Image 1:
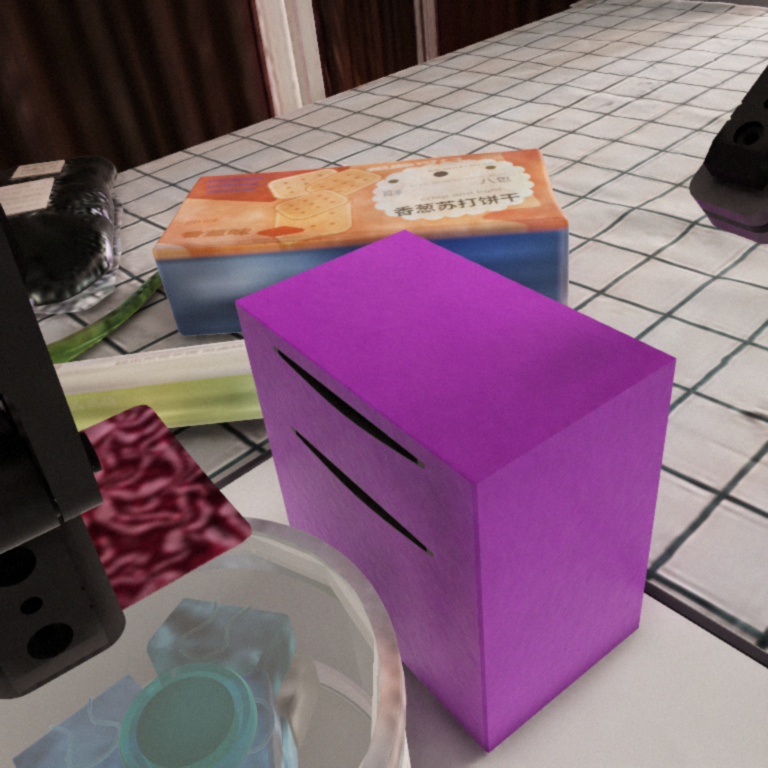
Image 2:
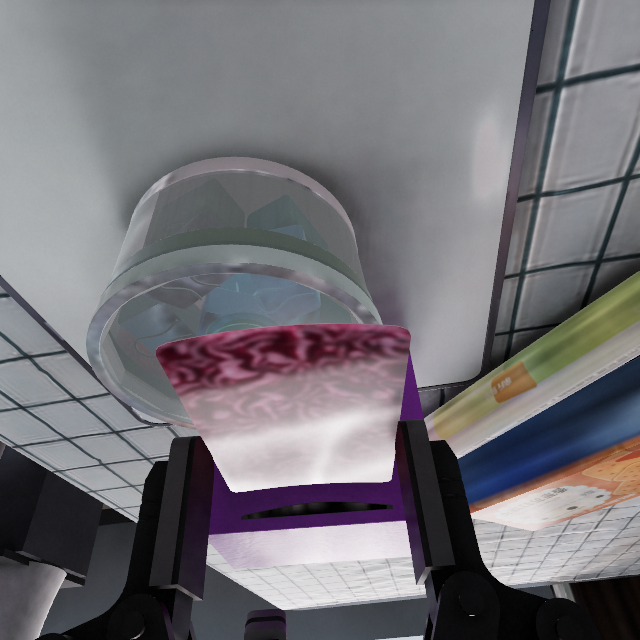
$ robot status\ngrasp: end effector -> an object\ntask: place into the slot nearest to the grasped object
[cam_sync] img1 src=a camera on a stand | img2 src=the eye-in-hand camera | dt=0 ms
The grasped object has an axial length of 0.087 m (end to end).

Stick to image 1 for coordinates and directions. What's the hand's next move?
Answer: Move the object 3.6 mm toward the bottom of the picture and 1.9 mm away from the viewer. Then slide it straight in.
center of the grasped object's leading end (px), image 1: x=196, y=462
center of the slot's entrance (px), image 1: x=341, y=406
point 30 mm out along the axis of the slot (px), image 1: x=229, y=464
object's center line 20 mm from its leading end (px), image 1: x=107, y=508
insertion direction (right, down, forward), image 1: [0.80, -0.42, 0.43]
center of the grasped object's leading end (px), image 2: x=311, y=485
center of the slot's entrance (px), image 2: x=316, y=508
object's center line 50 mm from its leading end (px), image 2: x=297, y=415
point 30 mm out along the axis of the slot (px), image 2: x=310, y=481
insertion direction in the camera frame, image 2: [0.07, 0.63, 0.77]
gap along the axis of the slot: 36.4 mm
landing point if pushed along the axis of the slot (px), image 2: x=319, y=517
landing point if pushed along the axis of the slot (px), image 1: x=336, y=390
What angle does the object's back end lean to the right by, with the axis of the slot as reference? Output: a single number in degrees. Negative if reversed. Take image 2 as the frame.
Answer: 1
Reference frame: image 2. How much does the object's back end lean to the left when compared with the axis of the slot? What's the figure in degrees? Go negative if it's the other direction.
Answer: -1
